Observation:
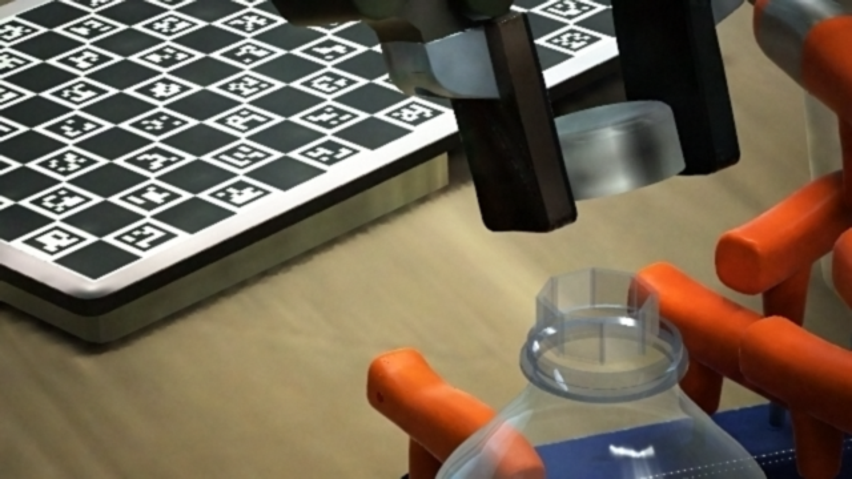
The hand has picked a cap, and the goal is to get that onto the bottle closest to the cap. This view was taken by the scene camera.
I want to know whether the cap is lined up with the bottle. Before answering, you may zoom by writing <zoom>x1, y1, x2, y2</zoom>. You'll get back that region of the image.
<zoom>480, 20, 810, 350</zoom>
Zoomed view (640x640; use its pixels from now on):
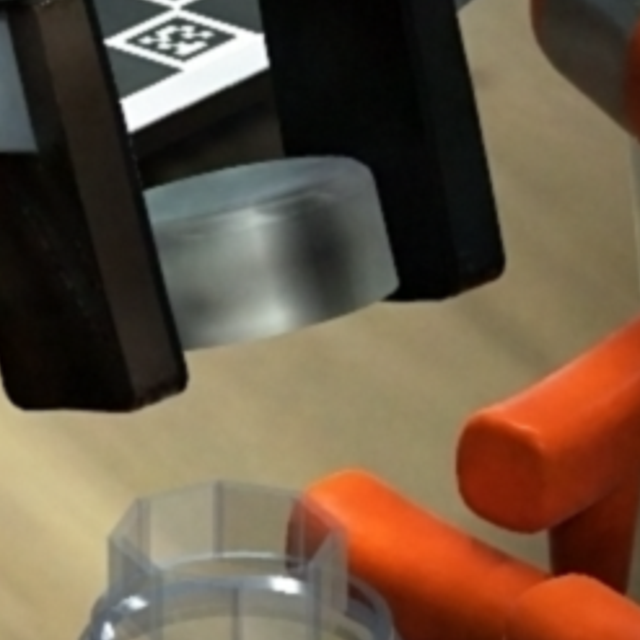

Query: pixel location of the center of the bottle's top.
(228, 533)

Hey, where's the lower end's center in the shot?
(253, 313)

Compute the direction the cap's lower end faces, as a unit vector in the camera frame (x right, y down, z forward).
[0.22, 0.96, 0.17]

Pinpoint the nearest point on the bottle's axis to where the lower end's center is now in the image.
(229, 305)

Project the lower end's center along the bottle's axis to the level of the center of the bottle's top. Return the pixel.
(251, 541)

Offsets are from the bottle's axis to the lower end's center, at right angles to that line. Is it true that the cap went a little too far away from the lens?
No

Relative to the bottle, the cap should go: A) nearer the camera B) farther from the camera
B

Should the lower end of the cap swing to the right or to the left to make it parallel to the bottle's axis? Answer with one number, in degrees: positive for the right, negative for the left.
-13

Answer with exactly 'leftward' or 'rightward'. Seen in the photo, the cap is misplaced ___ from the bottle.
rightward

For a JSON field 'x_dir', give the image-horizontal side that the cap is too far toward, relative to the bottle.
right

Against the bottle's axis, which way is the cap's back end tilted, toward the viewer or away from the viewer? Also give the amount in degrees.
Away, 15°
